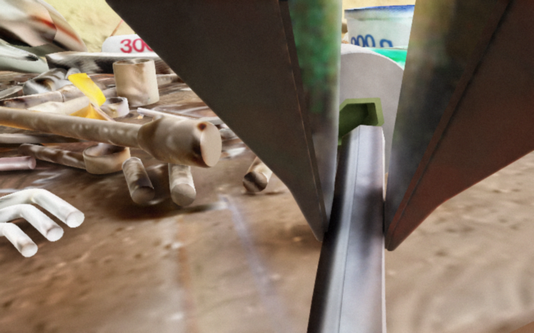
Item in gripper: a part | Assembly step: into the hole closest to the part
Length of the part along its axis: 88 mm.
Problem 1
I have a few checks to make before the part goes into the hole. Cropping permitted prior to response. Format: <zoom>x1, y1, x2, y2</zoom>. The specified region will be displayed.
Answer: <zoom>290, 30, 510, 250</zoom>
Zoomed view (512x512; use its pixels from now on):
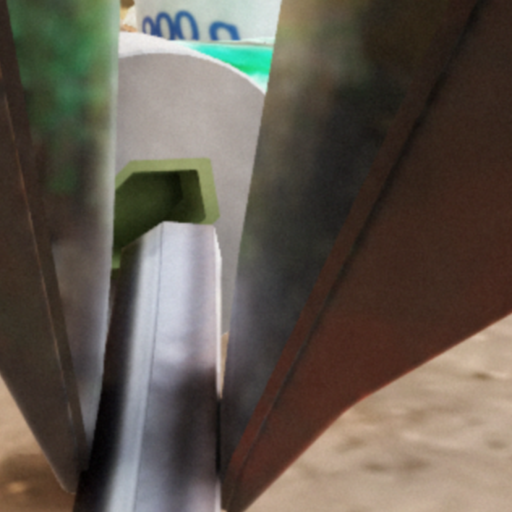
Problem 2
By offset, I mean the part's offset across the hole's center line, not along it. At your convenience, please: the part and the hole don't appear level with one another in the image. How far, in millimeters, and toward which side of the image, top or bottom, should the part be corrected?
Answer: Toward the top, 4 mm
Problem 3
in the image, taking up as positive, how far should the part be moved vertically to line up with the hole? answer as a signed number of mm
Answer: +4 mm
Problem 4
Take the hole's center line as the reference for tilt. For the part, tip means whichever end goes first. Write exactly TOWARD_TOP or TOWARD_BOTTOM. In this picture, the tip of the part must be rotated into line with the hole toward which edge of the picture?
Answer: TOWARD_BOTTOM
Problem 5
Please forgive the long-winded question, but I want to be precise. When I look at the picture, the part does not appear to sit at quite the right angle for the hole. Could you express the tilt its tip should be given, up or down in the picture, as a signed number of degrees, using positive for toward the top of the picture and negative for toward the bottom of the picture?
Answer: -11.2°
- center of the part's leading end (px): (171, 249)
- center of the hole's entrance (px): (144, 220)
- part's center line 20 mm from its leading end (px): (165, 328)
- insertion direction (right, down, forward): [-0.08, -0.40, 0.91]
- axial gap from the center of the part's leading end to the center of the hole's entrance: 2 mm
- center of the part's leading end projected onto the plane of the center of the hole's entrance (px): (165, 243)
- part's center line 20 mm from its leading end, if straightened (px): (221, 302)
